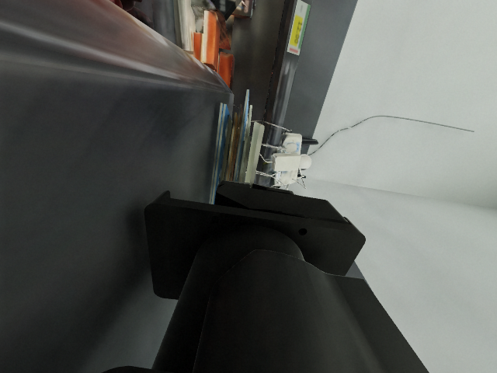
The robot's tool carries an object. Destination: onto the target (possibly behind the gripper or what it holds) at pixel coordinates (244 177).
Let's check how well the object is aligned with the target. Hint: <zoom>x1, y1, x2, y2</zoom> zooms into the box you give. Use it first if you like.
<zoom>130, 50, 350, 270</zoom>
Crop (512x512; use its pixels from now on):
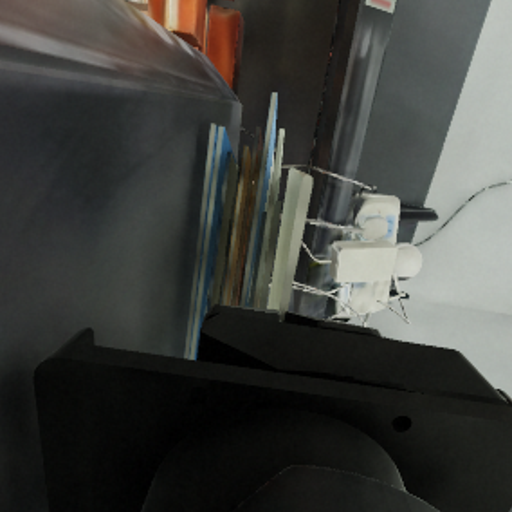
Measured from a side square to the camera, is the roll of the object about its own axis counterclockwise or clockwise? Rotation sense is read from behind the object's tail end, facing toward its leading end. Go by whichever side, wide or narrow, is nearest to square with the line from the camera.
Counterclockwise
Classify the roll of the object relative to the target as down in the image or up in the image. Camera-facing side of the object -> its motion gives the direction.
Down
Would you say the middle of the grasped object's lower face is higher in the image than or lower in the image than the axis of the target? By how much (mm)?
17 mm higher
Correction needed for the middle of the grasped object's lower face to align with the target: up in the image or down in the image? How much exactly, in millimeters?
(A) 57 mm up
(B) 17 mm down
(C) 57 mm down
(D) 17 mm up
B
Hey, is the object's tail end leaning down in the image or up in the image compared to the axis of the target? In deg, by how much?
0°
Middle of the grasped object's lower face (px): (276, 273)
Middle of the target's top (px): (267, 296)
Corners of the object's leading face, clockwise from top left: (289, 167), (302, 174), (254, 450), (266, 310)
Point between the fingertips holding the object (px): (278, 323)
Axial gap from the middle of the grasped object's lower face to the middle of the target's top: 4 mm
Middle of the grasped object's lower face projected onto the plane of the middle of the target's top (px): (271, 272)
